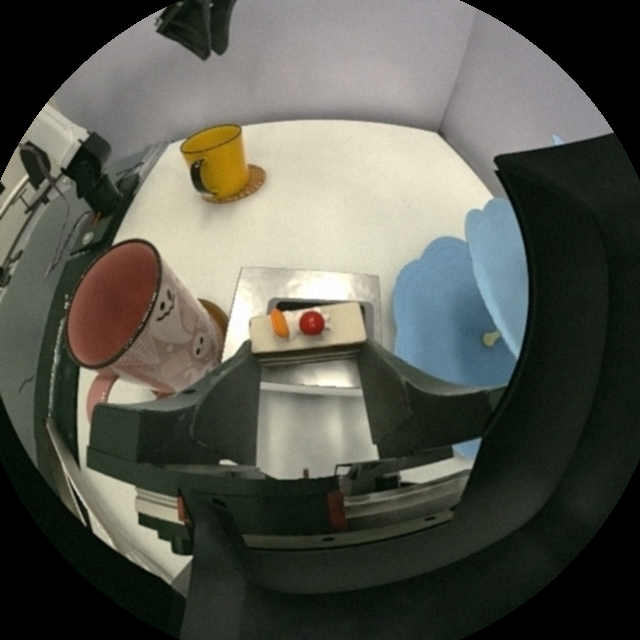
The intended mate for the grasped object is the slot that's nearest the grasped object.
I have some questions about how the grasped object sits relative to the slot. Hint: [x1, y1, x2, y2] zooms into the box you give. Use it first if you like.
[210, 260, 420, 470]
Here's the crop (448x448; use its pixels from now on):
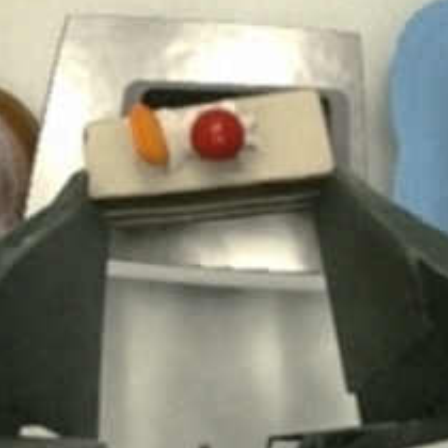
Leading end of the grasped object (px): (206, 185)
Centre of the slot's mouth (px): (235, 129)
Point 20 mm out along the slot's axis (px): (237, 104)
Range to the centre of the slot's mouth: 17.9 cm
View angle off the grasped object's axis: 18°
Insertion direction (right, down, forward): [-0.03, 0.39, 0.92]
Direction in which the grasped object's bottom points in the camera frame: [-0.05, 0.41, 0.91]
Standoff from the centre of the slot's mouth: 6.1 mm
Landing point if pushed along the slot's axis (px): (206, 190)
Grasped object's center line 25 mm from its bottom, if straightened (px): (204, 159)

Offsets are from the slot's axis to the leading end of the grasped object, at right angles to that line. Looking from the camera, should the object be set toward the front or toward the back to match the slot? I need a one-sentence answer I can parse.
It should be set toward the back.

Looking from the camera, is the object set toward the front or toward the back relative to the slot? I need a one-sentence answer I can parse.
It is set toward the front.

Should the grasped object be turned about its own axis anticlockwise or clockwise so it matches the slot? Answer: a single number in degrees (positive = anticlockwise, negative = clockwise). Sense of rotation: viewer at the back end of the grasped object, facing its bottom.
-12
